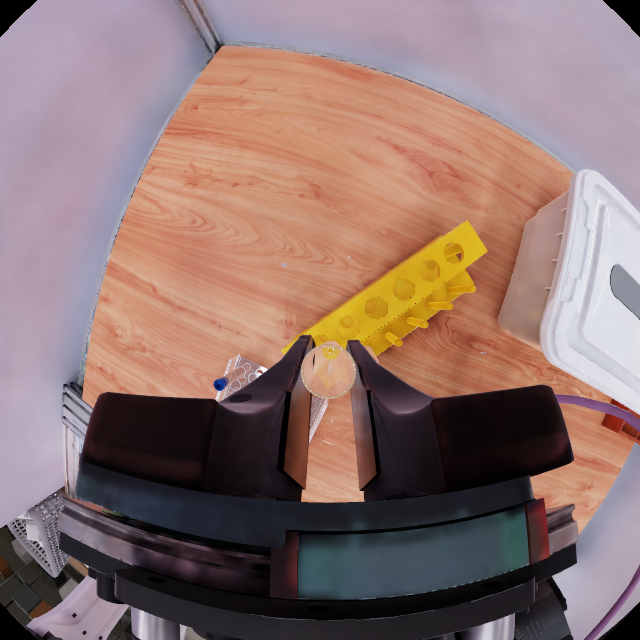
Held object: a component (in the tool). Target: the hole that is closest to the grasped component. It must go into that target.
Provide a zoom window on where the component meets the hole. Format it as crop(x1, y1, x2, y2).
crop(280, 310, 380, 410)
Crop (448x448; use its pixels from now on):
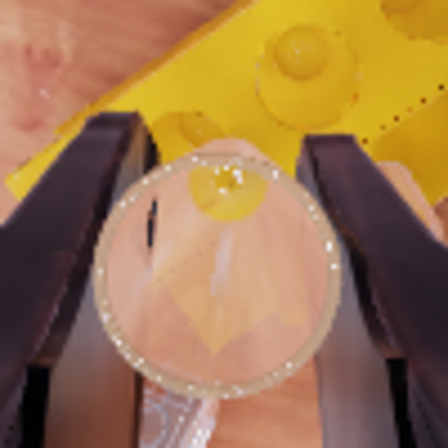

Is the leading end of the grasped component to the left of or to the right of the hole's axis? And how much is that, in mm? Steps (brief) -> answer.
Leading end at [228, 180], hole at [183, 163]
Gap along the axis ≈ 4.5 mm
Pushed straight in, it lands at [229, 176]
Its miss has a component of 45.5 px to the right
Scale that way ≈ 4.7 px/mm
Offset = 45.5 / 4.7 = 9.7 mm
Final answer: Right, 9.7 mm

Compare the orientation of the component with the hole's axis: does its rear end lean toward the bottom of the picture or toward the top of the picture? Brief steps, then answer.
Leading end at [228, 180]
50 mm back along its center line: [227, 191]
If it were straight, that would be at [218, 227]
The difference has a component of 35.0 px toward the top of the picture
At about 5.73 px/mm, that's 35.0 / 5.73 = 6.1 mm
Its rear end leans asin(6.1 / 50) = 7° that way, so its leading end points toward the bottom of the picture
Final answer: Up

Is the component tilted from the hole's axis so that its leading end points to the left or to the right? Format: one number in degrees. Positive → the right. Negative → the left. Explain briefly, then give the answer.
Leading end at [228, 180]
50 mm back along its center line: [227, 191]
If it were straight, that would be at [218, 227]
The difference has a component of 8.6 px to the right
At about 5.84 px/mm, that's 8.6 / 5.84 = 1.5 mm
Its rear end leans asin(1.5 / 50) = 2° that way, so its leading end points to the left
Final answer: -2
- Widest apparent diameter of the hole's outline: 103 px
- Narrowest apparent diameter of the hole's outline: 100 px
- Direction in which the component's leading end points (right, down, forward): [0.04, 0.06, 1.00]
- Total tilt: 7°
